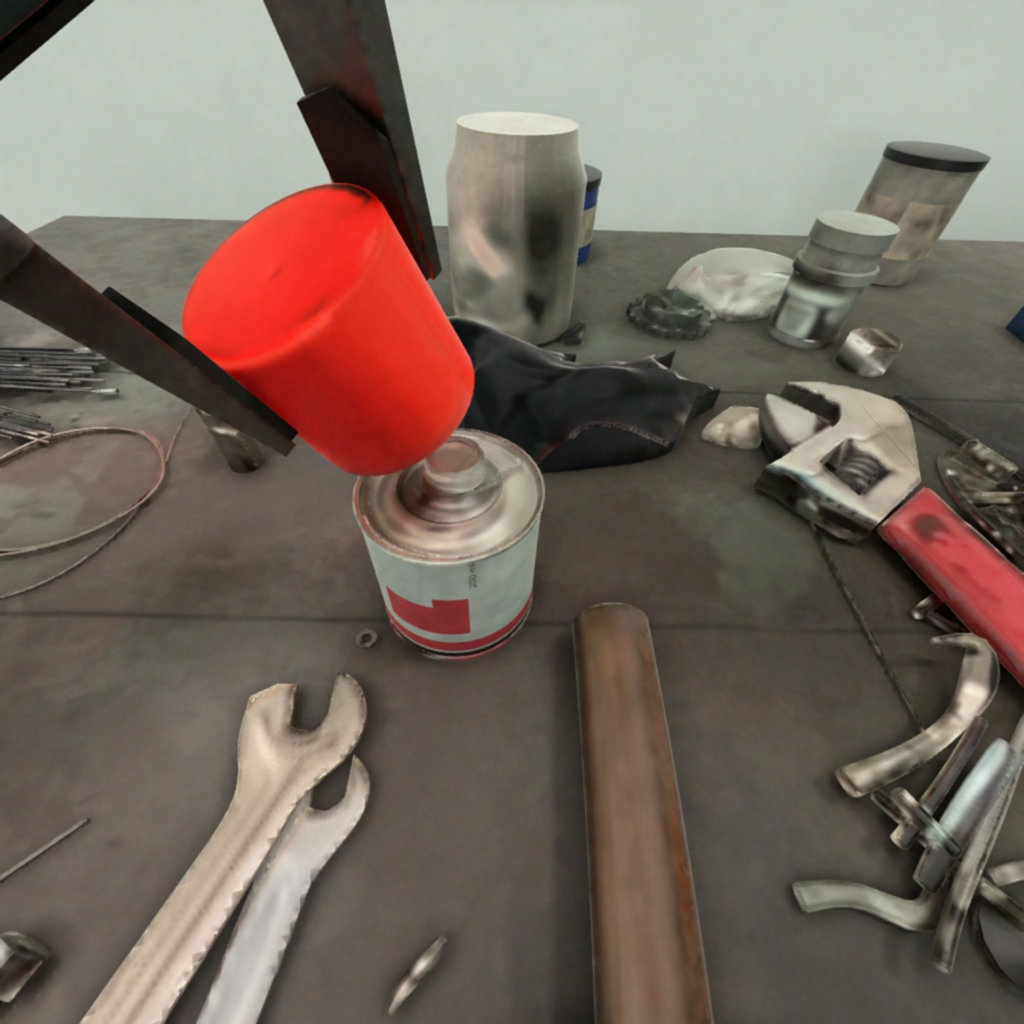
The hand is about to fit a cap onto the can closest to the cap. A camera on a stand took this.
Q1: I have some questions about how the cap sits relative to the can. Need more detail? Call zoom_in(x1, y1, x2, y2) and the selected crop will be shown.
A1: zoom_in(180, 150, 560, 530)
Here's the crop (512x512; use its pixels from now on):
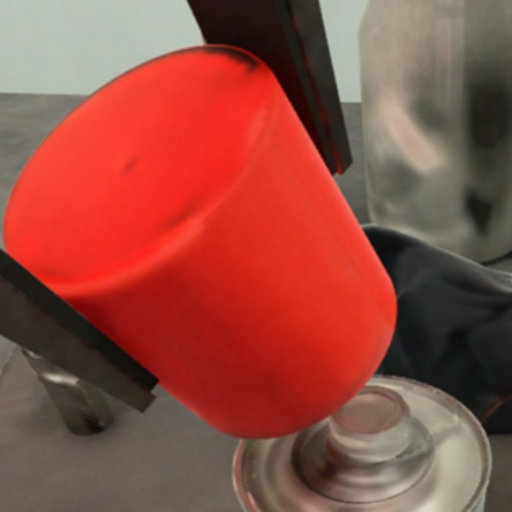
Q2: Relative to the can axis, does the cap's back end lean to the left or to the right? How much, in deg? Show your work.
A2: Bottom at (286, 335)
50 mm back along its center line: (136, 159)
If it were straight, that would be at (243, 101)
The difference has a component of 110.5 px to the left
At about 5.92 px/mm, that's 110.5 / 5.92 = 18.7 mm
Its back end leans asin(18.7 / 50) = 22° that way, so its bottom points to the right
Final answer: 22° left
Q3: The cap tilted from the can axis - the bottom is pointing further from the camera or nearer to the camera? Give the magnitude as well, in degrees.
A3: 14° further
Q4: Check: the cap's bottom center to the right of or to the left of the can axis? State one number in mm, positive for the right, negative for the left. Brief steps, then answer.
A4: Bottom at (286, 335), can at (368, 408)
Gap along the axis ≈ 23.4 mm
Pushed straight on, it lands at (300, 409)
Its miss has a component of 68.1 px to the left
Scale that way ≈ 3.79 px/mm
Offset = 68.1 / 3.79 = 18.0 mm
Final answer: -18.0
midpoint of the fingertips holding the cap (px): (207, 251)
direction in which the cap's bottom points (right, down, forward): [0.29, 0.39, 0.87]
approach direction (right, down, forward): [-0.03, 0.67, 0.74]
